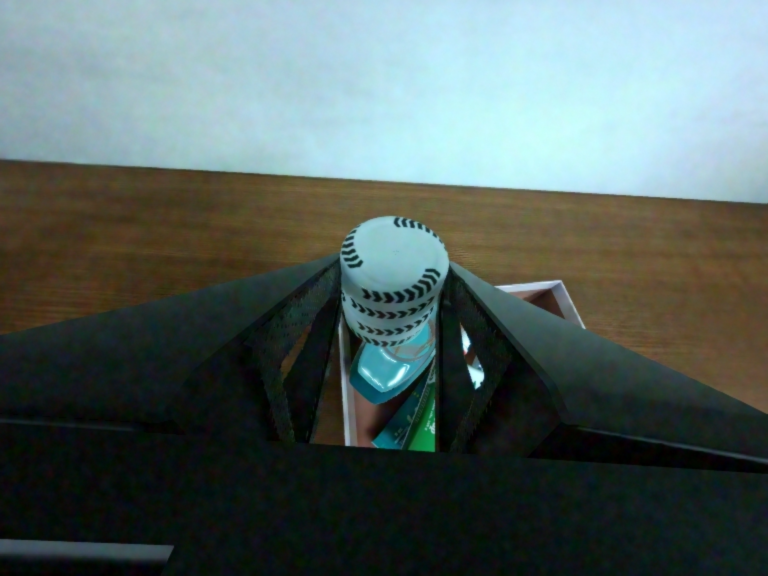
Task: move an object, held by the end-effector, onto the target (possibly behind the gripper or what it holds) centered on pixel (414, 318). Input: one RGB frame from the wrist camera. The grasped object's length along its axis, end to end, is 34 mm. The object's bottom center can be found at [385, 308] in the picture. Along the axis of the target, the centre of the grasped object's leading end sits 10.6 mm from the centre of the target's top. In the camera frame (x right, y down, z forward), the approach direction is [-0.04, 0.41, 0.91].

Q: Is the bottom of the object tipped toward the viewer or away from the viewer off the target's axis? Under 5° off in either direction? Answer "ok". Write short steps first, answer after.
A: Bottom at [385, 308]
30 mm back along its center line: [394, 259]
If it were straight, that would be at [391, 272]
The difference has a component of 13.9 px away from the viewer
At about 3.04 px/mm, that's 13.9 / 3.04 = 4.6 mm
Its upper end leans asin(4.6 / 30) = 9° that way, so its bottom points toward the viewer
Answer: Toward
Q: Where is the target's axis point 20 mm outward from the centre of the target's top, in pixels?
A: [422, 301]
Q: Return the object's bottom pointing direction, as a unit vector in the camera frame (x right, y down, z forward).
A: [-0.07, 0.54, 0.84]
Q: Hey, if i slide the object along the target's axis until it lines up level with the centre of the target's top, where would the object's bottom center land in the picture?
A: [384, 316]
